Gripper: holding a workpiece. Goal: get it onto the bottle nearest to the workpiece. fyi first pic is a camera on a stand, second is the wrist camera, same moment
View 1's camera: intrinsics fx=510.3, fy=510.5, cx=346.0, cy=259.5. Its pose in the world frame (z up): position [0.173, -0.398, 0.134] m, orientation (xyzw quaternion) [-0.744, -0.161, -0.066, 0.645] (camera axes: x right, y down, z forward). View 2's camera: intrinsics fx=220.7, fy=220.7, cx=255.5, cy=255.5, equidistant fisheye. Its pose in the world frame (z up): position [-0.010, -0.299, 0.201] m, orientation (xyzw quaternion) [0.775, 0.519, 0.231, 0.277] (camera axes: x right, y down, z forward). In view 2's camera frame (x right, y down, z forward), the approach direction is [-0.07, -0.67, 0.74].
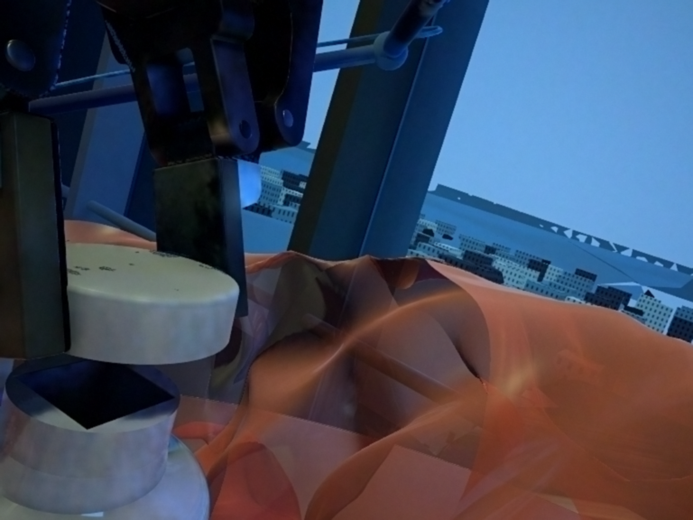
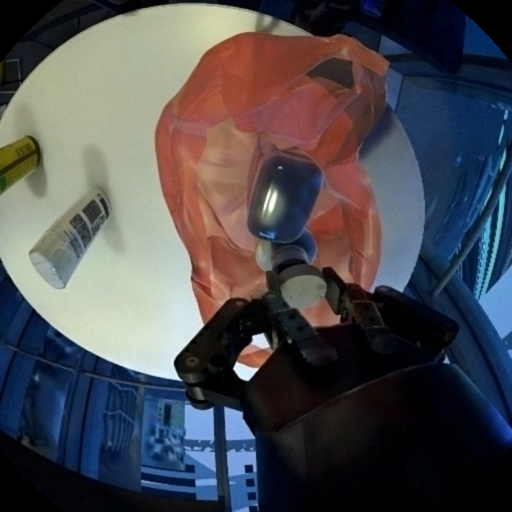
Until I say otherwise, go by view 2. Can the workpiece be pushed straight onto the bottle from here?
No. Swing the workpiece's tail end 5° further from the camera, pivoting on its leading end. Shift the workpiece 3.9 mm to the left. Then push it straight on.
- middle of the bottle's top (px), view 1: x=99, y=387
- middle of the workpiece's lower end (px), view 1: x=129, y=322
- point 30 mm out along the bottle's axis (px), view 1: x=136, y=242
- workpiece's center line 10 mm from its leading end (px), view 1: x=138, y=274
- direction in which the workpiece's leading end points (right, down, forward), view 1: [-0.23, 0.96, 0.15]
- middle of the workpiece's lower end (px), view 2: x=299, y=283
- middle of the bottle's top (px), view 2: x=291, y=272
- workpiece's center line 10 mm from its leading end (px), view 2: x=301, y=292
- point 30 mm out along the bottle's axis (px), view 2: x=298, y=302
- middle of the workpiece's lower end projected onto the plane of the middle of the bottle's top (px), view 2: x=296, y=271
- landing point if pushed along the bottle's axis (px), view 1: x=114, y=381

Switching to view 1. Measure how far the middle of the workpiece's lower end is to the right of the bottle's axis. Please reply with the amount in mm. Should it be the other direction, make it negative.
2.5

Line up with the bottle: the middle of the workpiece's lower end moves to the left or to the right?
left
